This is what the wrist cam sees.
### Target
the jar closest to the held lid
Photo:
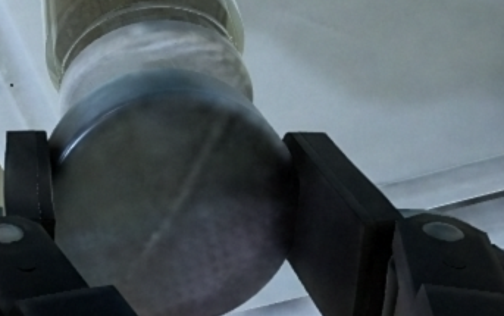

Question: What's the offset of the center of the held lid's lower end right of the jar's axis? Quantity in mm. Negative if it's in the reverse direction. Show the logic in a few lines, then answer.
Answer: Leading end at [158, 182], jar at [156, 113]
Gap along the axis ≈ 18.0 mm
Pushed straight on, it lands at [145, 116]
Its miss has a component of 11.2 px left
Scale that way ≈ 5.09 px/mm
Offset = 11.2 / 5.09 = 2.2 mm
So: -2.2

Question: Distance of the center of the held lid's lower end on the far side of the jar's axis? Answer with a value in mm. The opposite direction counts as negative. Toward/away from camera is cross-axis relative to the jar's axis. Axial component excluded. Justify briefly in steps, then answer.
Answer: Leading end at [158, 182], jar at [156, 113]
Gap along the axis ≈ 18.0 mm
Pushed straight on, it lands at [145, 116]
Its miss has a component of 0.2 px farther from the camera
Scale that way ≈ 3.69 px/mm
Offset = 0.2 / 3.69 = 0.1 mm
So: 0.1

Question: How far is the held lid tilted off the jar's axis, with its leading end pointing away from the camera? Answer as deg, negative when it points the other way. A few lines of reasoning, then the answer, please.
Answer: Leading end at [158, 182]
10 mm back along its center line: [168, 206]
If it were straight, that would be at [166, 223]
The difference has a component of 13.8 px closer to the camera
At about 3.8 px/mm, that's 13.8 / 3.8 = 3.6 mm
Its rear end leans asin(3.6 / 10) = 21° that way, so its leading end points farther from the camera
So: 21

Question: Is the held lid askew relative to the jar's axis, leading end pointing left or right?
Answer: Left

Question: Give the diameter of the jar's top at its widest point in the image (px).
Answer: 195

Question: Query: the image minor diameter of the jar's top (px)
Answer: 141

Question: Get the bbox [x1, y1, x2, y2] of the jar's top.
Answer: [60, 37, 254, 181]

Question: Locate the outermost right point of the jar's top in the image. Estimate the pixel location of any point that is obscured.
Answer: [255, 95]

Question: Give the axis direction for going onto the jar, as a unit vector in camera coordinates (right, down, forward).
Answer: [-0.03, -0.64, 0.76]

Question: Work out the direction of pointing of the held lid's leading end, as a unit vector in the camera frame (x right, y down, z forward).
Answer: [-0.03, -0.31, 0.95]

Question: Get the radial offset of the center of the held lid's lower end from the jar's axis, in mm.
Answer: 2.2
